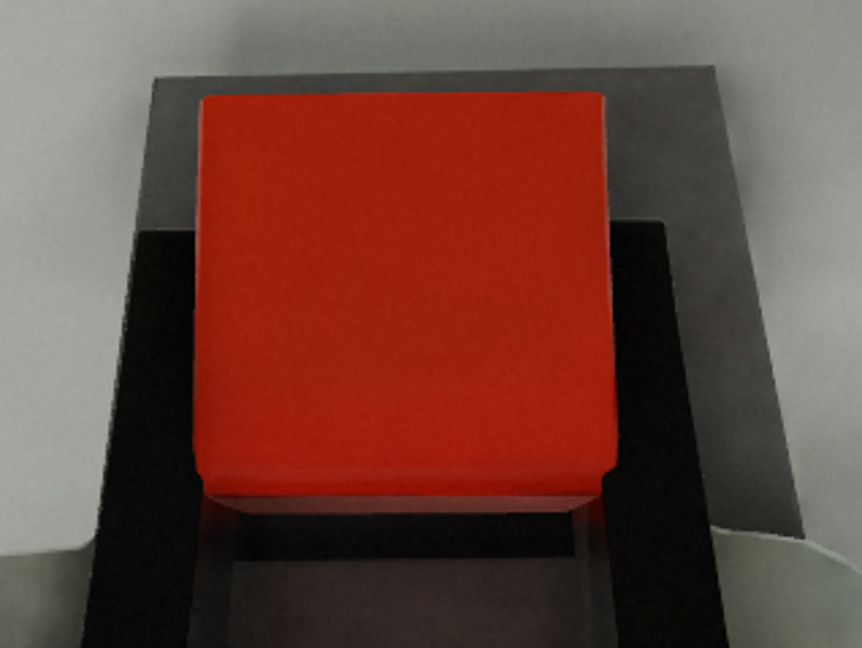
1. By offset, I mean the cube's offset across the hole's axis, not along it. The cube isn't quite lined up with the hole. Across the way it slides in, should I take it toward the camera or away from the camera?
away
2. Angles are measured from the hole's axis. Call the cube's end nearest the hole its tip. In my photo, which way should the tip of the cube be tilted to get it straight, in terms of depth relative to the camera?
Toward the camera
